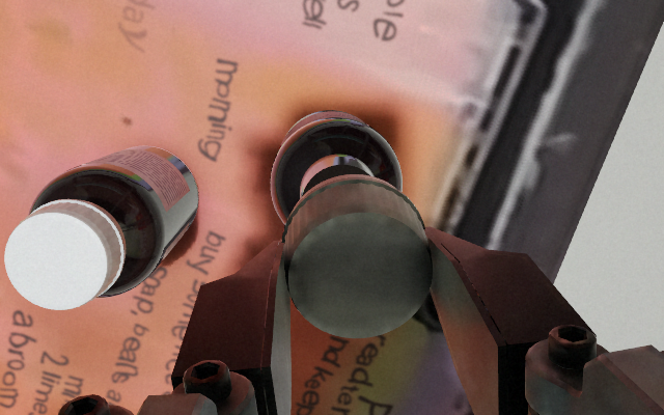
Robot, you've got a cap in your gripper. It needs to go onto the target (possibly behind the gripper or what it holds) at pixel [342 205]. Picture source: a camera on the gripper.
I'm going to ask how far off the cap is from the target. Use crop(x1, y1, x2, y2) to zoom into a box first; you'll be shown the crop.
crop(230, 170, 440, 380)
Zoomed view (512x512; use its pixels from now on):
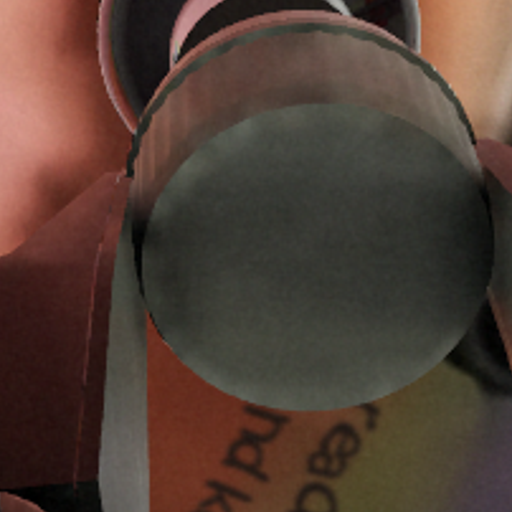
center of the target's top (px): [273, 86]
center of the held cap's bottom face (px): [297, 158]
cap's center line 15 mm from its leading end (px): [313, 240]
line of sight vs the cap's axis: 26°
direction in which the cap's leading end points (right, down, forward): [-0.06, -0.40, 0.92]

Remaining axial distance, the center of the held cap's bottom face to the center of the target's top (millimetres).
Hard to tell when looking along the axis: roughly 19 to 37 mm. A side view would help.
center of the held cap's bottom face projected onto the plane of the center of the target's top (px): [277, 89]

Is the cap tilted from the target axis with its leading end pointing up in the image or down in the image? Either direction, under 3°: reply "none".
up

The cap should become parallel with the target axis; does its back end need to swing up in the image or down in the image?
up
